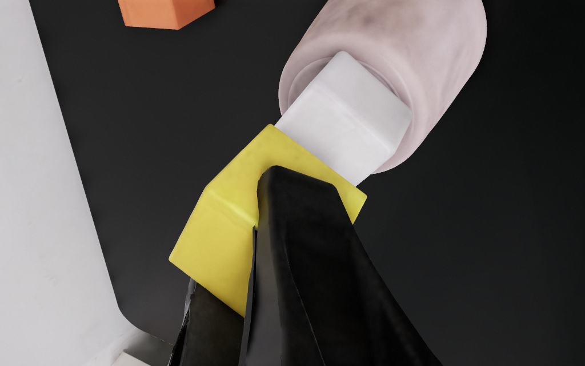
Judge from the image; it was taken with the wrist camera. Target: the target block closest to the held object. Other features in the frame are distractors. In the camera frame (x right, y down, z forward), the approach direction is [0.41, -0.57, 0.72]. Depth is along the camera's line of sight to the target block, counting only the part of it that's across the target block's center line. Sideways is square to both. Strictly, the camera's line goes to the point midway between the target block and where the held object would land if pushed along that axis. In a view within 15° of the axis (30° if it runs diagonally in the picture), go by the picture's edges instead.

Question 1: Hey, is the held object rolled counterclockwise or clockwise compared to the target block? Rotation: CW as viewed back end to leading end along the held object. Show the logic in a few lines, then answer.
Across its leading end, its midline runs from [248, 160] to [340, 228]
Matched to the target block, that would run from [251, 155] to [337, 231]
So it's rolled about 7° counterclockwise
=> counterclockwise
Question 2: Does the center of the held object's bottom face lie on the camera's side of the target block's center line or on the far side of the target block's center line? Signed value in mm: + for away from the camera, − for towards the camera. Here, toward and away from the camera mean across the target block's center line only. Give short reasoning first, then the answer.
Leading end at [294, 194], target block at [322, 149]
Gap along the axis ≈ 14.4 mm
Pushed straight on, it lands at [312, 168]
Its miss has a component of 21.1 px away from the camera
Scale that way ≈ 2.4 px/mm
Offset = 21.1 / 2.4 = 8.8 mm
=> 8.8
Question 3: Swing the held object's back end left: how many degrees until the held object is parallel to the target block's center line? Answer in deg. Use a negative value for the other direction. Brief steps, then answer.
Leading end at [294, 194]
30 mm back along its center line: [246, 258]
If it were straight, that would be at [247, 261]
The difference has a component of 2.4 px left
At about 3.86 px/mm, that's 2.4 / 3.86 = 0.6 mm
Its back end leans asin(0.6 / 30) = 1° that way, so its leading end points right
=> -1
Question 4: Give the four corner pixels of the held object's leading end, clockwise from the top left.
[270, 121], [370, 195], [314, 256], [229, 193]
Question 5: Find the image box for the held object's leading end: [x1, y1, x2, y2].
[229, 121, 370, 256]
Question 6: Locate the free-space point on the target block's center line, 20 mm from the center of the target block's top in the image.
[297, 186]
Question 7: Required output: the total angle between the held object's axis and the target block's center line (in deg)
2°
